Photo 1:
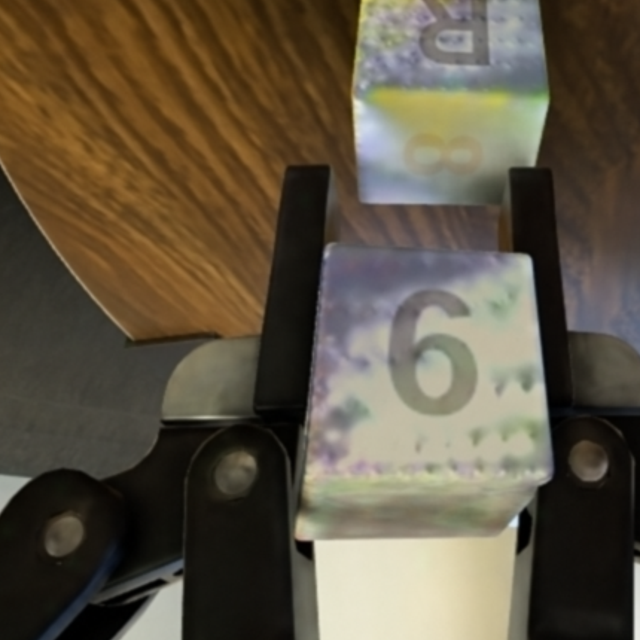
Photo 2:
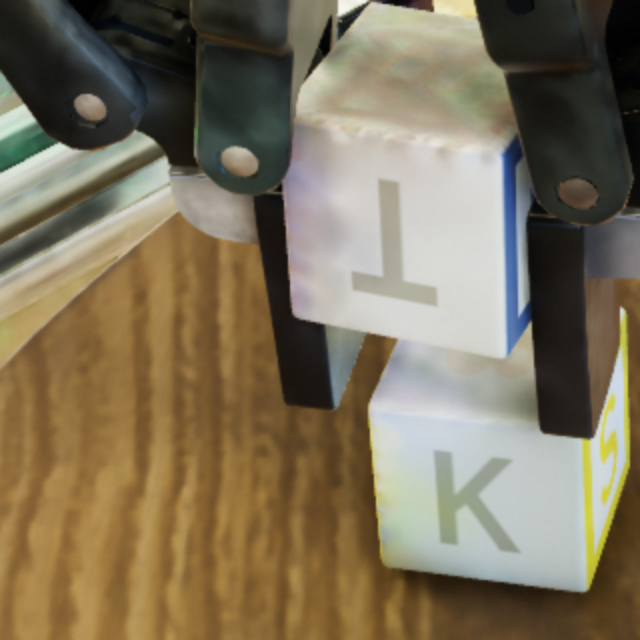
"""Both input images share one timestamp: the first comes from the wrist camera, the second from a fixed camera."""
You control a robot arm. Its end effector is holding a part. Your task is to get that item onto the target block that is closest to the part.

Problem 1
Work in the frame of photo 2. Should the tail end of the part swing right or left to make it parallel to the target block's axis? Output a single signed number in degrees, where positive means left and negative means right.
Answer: 1

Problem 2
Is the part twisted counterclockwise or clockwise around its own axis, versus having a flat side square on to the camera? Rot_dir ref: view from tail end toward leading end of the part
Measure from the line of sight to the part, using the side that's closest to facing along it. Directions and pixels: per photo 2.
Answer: clockwise

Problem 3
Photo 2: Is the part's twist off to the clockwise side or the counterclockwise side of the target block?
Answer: clockwise

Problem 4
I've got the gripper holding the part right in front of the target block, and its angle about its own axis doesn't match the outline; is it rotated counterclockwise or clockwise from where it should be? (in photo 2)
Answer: It's rotated 8° clockwise from where it should be.

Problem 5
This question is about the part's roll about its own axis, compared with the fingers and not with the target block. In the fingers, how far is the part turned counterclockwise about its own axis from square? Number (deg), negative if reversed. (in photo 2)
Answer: -9

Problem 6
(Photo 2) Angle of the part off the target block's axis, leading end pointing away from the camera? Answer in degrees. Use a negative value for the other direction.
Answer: 0

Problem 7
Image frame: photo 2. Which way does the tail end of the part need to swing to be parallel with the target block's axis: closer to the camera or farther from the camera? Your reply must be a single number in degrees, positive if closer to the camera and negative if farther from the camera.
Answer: 0

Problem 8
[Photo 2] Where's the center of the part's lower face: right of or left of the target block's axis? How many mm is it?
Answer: left, 7 mm

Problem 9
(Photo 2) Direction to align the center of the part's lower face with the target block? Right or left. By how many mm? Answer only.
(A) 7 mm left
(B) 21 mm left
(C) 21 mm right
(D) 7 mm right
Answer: D

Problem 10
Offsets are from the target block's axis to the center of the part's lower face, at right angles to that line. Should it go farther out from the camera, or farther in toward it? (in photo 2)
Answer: Farther out from the camera, 9 mm.

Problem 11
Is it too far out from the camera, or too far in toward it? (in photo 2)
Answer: Too far in toward the camera, 9 mm.

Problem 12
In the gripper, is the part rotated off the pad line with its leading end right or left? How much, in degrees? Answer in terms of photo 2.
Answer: 0°
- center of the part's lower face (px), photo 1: [415, 294]
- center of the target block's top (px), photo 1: [447, 156]
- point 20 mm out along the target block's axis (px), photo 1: [448, 266]
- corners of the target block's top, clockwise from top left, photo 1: [350, 92], [552, 97], [527, 208], [357, 206]
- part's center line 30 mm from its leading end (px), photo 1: [414, 507]
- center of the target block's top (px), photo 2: [499, 353]
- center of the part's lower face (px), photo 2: [440, 278]
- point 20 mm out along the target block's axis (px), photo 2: [493, 230]
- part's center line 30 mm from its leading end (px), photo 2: [432, 78]
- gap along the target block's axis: 19 mm
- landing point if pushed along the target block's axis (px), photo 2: [447, 395]
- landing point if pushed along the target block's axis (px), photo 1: [418, 193]

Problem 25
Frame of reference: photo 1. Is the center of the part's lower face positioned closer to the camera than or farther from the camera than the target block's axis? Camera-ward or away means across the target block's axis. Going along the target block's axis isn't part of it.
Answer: farther
